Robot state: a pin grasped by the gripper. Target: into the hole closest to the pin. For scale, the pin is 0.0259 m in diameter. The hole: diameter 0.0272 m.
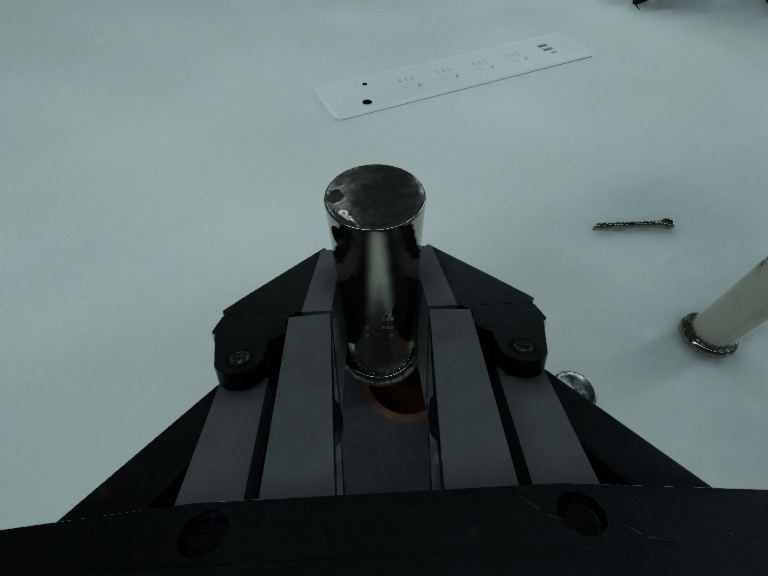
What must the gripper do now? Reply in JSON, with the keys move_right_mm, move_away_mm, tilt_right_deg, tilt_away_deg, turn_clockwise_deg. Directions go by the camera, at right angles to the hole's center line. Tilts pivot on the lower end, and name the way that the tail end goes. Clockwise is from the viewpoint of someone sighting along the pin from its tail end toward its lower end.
{"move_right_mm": 8.9, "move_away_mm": -1.9, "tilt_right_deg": 0, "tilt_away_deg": 0, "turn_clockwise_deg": 0}
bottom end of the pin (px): x=380, y=350
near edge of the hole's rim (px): x=405, y=414
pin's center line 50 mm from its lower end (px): x=376, y=245
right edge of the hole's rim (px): x=444, y=377
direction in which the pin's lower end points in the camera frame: [0.01, 0.60, 0.80]
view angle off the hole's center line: 24 degrees
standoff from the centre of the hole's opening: 14.7 mm
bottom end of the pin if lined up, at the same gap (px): x=407, y=356
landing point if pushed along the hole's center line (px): x=381, y=370
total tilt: 0 degrees
